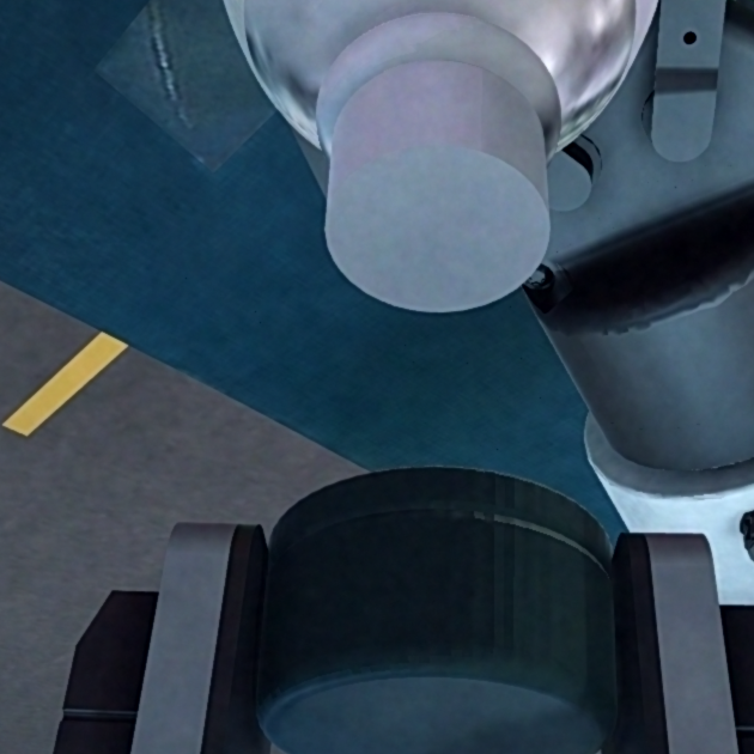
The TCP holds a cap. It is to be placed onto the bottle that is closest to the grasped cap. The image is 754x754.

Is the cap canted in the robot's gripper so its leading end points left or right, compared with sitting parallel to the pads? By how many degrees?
0°
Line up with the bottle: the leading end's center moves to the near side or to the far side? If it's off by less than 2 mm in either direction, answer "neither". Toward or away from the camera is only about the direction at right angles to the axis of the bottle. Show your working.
Leading end at [439, 557], bottle at [437, 236]
Gap along the axis ≈ 48.0 mm
Pushed straight on, it lands at [442, 193]
Its miss has a component of 42.7 px to the near side
Scale that way ≈ 6.36 px/mm
Offset = 42.7 / 6.36 = 6.7 mm
So: Far side
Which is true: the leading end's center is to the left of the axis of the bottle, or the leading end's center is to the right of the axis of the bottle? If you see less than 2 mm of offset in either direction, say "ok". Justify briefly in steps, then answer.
Leading end at [439, 557], bottle at [437, 236]
Gap along the axis ≈ 48.0 mm
Pushed straight on, it lands at [442, 193]
Its miss has a component of 4.9 px right
Scale that way ≈ 8.51 px/mm
Offset = 4.9 / 8.51 = 0.6 mm
So: ok
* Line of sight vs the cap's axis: 61°
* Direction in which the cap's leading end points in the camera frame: [0.02, -0.85, 0.52]
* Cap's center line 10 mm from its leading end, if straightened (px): [439, 656]
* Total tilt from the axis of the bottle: 1°
